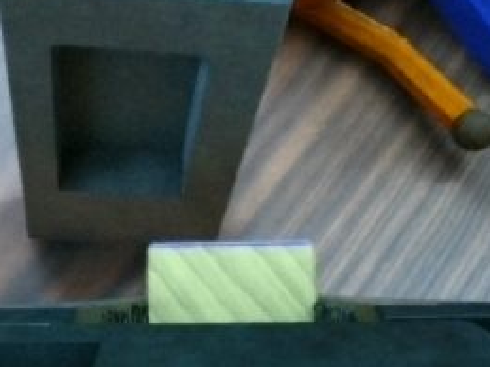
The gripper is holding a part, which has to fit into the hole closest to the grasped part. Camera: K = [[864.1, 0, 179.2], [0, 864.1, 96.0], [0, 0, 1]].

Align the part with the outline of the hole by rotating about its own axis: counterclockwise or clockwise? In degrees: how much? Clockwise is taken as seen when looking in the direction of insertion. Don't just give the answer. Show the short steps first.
Across its leading end, its midline runs from [163, 280] to [306, 278]
Matched to the hole, that would run from [162, 277] to [304, 281]
So it's rolled about 10° counterclockwise
So: Clockwise, 10°

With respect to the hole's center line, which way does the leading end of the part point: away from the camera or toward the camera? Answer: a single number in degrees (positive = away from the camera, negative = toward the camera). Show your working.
Leading end at [234, 279]
10 mm back along its center line: [235, 325]
If it were straight, that would be at [234, 324]
The difference has a component of 2.3 px away from the camera
At about 1.55 px/mm, that's 2.3 / 1.55 = 1.5 mm
Its tail end leans asin(1.5 / 10) = 9° that way, so its leading end points toward the camera
So: -9

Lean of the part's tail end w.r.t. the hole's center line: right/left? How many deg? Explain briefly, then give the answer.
Leading end at [234, 279]
10 mm back along its center line: [235, 325]
If it were straight, that would be at [234, 324]
The difference has a component of 0.8 px right
At about 4.65 px/mm, that's 0.8 / 4.65 = 0.2 mm
Its tail end leans asin(0.2 / 10) = 1° that way, so its leading end points left
So: Right, 1°

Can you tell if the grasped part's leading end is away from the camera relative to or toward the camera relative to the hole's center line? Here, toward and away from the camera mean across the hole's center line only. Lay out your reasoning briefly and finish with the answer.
Leading end at [234, 279], hole at [124, 131]
Gap along the axis ≈ 32.6 mm
Pushed straight in, it lands at [232, 150]
Its miss has a component of 16.7 px away from the camera
Scale that way ≈ 2.13 px/mm
Offset = 16.7 / 2.13 = 7.8 mm
So: Away

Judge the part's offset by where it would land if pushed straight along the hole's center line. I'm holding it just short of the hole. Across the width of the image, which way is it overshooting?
To the right.

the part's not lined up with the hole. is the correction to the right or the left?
to the left

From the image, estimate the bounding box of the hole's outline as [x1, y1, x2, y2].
[49, 44, 211, 197]

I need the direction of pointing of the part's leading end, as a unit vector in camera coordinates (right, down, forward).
[0.00, -0.91, 0.42]

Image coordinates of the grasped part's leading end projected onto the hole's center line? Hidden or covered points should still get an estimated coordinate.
[116, 263]
